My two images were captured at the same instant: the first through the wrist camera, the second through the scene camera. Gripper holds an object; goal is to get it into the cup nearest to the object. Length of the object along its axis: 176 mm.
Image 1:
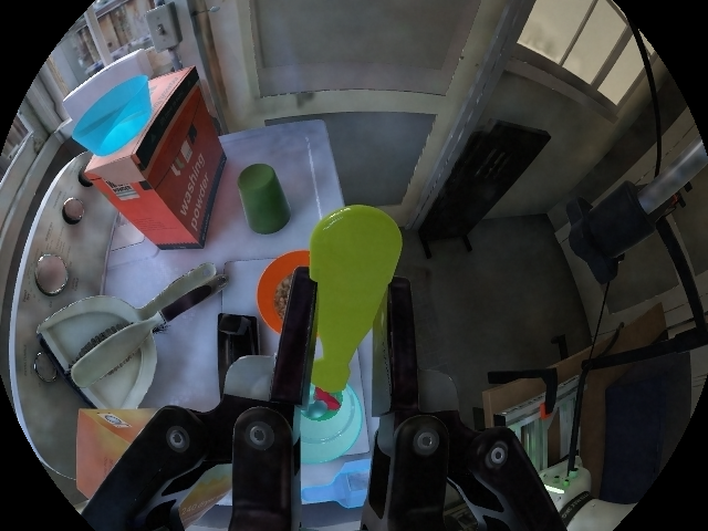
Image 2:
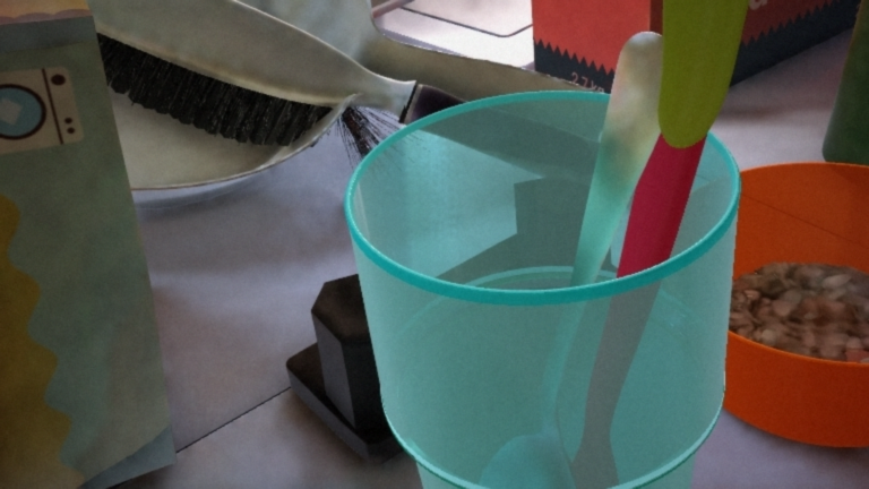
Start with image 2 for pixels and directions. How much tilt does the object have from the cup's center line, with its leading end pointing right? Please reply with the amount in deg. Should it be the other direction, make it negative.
-15

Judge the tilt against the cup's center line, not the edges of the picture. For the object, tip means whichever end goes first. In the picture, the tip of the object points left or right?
left

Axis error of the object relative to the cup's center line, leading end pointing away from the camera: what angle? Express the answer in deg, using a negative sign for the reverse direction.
-9

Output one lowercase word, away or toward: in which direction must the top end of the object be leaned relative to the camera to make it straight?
toward

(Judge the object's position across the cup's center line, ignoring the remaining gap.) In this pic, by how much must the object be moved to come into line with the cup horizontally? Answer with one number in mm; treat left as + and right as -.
+28.8 mm

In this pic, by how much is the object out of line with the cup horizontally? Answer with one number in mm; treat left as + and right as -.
-28.8 mm
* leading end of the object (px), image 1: (331, 392)
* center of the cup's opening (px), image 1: (310, 417)
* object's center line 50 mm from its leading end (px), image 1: (335, 376)
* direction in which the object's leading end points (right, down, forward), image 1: [-0.13, 0.64, 0.76]
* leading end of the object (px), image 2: (672, 146)
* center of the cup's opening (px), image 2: (537, 177)
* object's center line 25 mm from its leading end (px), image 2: (707, 32)
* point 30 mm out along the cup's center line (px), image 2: (530, 49)
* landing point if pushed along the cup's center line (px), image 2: (671, 171)
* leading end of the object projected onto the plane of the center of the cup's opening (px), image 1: (331, 391)

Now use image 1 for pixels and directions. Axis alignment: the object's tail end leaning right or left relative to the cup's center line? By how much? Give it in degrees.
right, 3°
